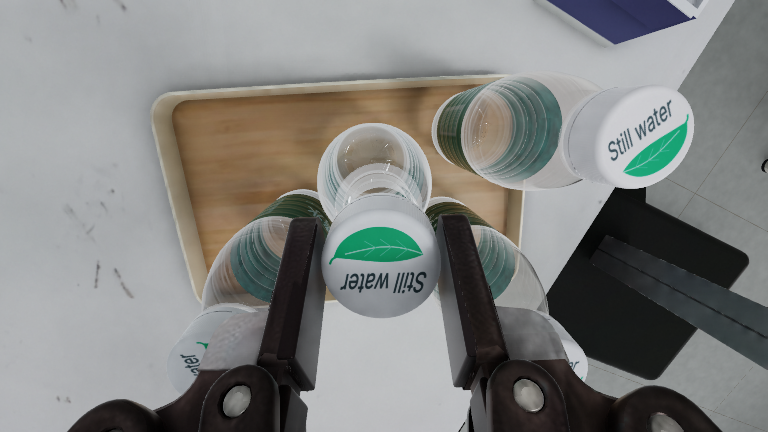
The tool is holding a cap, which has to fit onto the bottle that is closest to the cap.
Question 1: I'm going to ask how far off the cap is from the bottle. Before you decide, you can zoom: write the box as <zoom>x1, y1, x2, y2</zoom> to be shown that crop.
<zoom>290, 150, 460, 320</zoom>
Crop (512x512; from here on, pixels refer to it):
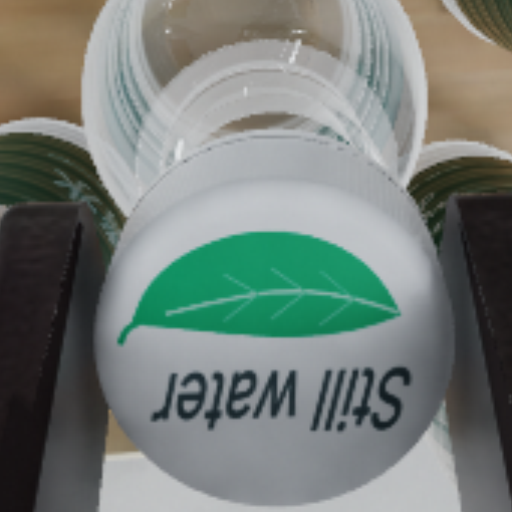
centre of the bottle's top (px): x=274, y=214
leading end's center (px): x=276, y=285
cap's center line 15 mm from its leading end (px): x=274, y=351
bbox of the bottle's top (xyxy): [152, 94, 394, 326]
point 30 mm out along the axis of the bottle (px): x=294, y=331
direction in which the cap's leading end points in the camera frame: [0.01, -0.29, 0.96]
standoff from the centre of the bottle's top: 5.2 mm
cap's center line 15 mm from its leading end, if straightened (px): x=285, y=348
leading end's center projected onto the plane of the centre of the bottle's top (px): x=273, y=267
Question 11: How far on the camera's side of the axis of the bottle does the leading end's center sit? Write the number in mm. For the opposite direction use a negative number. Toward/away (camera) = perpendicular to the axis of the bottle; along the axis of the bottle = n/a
-5.9
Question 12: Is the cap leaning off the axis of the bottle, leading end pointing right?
yes
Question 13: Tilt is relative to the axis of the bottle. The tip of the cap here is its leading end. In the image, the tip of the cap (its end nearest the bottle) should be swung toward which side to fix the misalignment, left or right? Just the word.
left
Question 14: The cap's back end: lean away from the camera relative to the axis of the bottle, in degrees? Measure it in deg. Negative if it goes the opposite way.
0
